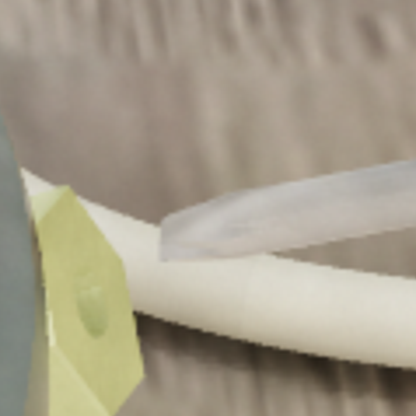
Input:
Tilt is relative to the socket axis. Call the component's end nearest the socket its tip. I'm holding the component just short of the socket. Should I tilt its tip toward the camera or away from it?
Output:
Away from the camera.
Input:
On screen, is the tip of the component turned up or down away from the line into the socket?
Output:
up
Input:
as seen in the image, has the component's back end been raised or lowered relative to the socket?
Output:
it's been lowered.
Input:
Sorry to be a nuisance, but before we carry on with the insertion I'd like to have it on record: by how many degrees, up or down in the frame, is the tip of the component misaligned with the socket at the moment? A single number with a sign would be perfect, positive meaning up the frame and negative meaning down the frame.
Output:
+6°
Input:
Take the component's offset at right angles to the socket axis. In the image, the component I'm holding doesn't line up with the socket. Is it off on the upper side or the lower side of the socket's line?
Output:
upper
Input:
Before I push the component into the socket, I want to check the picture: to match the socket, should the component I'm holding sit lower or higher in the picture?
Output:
lower
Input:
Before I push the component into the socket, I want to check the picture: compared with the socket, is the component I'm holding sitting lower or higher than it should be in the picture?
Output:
higher
